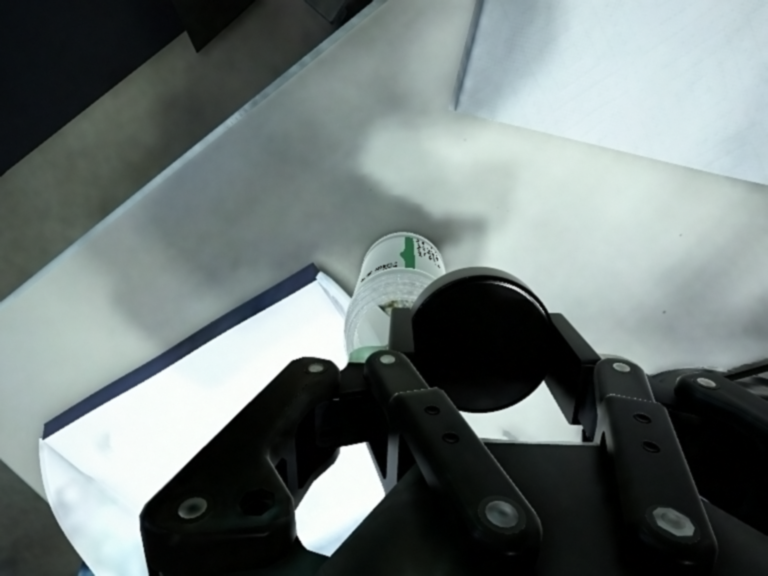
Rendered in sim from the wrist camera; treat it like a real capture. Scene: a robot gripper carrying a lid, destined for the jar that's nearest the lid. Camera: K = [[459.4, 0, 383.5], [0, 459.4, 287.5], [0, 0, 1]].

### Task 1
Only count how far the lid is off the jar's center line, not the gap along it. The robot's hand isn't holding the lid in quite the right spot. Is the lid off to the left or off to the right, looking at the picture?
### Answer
It's off to the right.
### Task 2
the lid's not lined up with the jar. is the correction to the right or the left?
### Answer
to the left
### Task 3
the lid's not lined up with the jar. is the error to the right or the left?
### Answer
to the right
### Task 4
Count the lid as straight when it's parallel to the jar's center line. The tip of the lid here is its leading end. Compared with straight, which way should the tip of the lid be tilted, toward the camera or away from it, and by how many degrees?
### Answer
Toward the camera, 3°
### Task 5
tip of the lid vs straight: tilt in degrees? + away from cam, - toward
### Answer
+3°
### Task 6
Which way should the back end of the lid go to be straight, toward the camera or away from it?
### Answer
Away from the camera, by 3°.
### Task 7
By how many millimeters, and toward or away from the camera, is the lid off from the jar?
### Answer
3.9 mm toward the camera.
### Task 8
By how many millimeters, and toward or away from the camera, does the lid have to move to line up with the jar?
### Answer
3.9 mm away from the camera.
